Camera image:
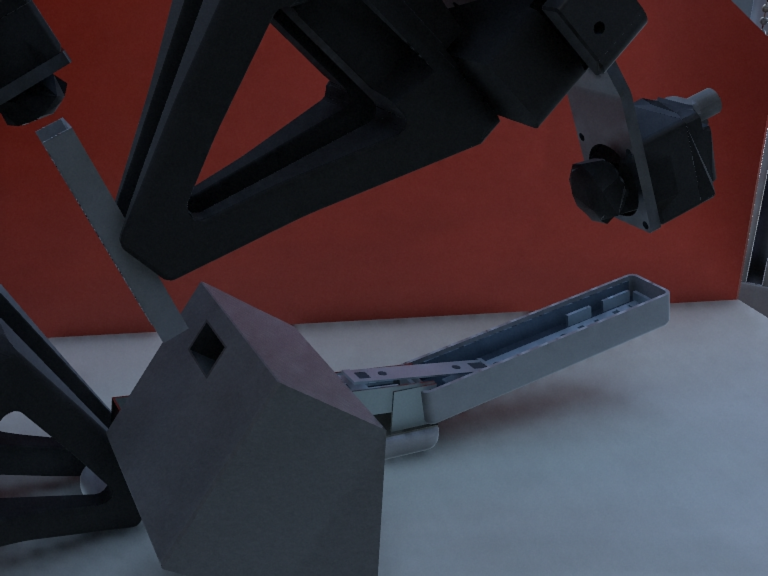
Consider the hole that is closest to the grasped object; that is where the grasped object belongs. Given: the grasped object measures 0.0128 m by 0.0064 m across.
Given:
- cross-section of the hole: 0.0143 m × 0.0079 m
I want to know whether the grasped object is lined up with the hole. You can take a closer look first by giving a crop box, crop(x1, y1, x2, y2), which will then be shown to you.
crop(0, 160, 350, 510)
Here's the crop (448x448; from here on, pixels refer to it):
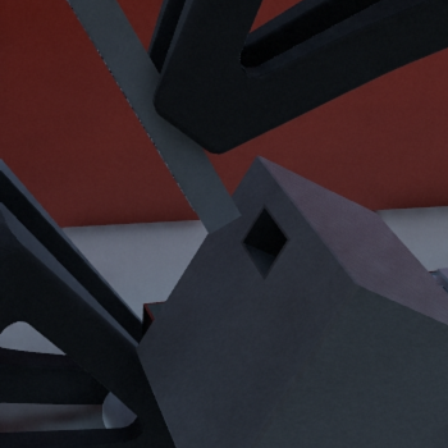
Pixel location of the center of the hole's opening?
[264, 241]
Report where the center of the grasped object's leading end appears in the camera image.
[216, 212]
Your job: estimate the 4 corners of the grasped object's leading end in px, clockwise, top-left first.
[192, 209], [223, 191], [241, 215], [209, 234]
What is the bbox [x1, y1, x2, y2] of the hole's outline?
[242, 207, 287, 276]
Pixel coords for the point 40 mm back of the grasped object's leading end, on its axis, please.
[102, 20]
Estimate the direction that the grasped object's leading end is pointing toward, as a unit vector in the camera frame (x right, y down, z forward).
[0.36, 0.80, 0.47]
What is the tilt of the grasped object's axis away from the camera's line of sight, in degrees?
65.7°
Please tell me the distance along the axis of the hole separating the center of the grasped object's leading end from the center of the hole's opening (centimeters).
1.21 cm
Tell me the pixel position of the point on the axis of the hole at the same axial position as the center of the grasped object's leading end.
[209, 216]
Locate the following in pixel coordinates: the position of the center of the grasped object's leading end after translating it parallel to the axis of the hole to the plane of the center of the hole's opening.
[272, 237]
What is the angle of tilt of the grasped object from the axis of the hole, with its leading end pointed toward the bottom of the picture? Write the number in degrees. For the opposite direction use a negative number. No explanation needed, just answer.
31.5
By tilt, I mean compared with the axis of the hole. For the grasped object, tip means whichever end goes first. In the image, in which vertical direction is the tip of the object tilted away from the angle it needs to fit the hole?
Down
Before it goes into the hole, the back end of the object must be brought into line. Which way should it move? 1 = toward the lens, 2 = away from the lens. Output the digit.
2
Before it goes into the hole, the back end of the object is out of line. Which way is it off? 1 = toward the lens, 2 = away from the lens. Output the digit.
1
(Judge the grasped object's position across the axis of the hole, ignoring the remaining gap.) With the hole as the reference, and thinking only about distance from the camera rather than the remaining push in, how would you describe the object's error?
Closer to the camera than the target
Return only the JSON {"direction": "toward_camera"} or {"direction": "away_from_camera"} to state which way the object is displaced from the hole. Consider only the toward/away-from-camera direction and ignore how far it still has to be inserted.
{"direction": "toward_camera"}
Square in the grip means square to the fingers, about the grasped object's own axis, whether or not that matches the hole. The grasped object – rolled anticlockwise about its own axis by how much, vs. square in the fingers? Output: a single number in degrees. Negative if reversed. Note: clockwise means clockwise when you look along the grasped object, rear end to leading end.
2.3
